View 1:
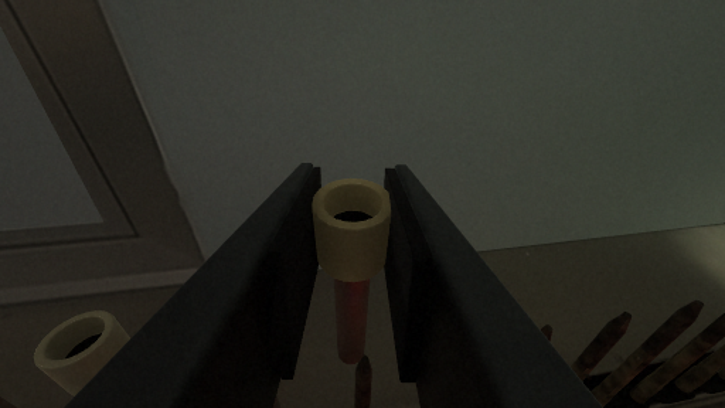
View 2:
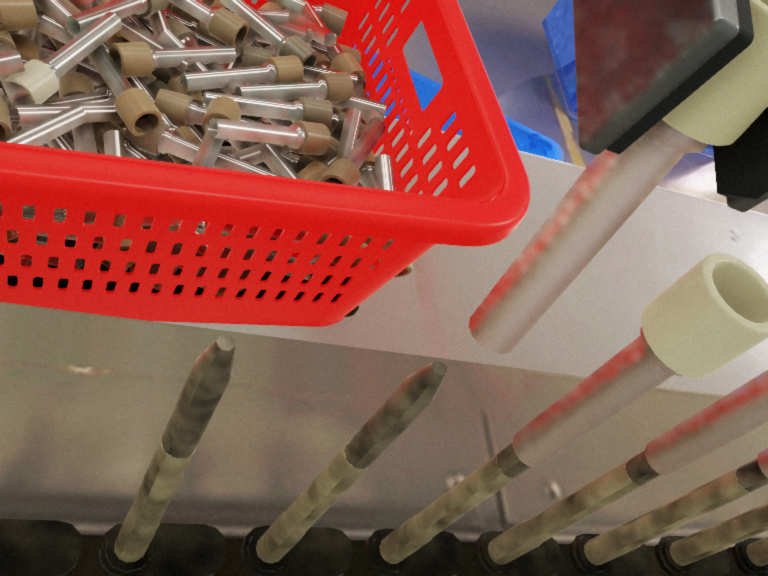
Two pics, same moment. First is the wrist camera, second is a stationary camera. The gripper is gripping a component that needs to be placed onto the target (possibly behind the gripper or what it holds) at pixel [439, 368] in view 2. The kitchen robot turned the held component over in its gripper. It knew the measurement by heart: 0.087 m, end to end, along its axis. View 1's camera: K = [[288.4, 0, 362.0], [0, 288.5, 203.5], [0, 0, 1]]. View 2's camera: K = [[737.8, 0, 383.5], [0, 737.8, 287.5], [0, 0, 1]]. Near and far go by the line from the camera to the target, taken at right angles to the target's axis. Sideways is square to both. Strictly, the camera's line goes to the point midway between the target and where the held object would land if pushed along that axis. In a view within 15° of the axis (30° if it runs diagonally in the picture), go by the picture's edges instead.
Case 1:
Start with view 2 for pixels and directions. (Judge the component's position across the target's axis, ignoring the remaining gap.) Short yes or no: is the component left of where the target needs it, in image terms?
No
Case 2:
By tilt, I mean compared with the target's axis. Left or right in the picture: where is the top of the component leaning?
Left
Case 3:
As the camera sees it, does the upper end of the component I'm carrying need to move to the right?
Yes
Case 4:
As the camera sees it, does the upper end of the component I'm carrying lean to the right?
No
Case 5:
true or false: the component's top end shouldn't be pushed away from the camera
true
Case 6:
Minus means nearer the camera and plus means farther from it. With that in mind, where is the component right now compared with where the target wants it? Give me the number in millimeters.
+7 mm
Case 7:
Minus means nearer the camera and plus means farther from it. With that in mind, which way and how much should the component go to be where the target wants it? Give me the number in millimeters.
-7 mm
